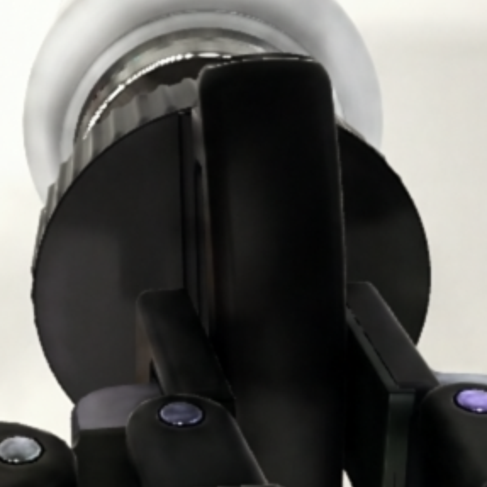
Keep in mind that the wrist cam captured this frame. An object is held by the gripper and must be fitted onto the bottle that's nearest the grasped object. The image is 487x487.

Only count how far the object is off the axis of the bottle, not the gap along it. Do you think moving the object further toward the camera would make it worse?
No
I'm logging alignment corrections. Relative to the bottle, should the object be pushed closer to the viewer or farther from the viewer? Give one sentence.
It should be pushed closer to the viewer.
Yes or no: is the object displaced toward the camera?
No
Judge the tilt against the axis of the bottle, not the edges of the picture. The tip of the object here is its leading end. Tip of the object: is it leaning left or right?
Left.
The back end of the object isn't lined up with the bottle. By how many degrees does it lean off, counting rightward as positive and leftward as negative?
+6°
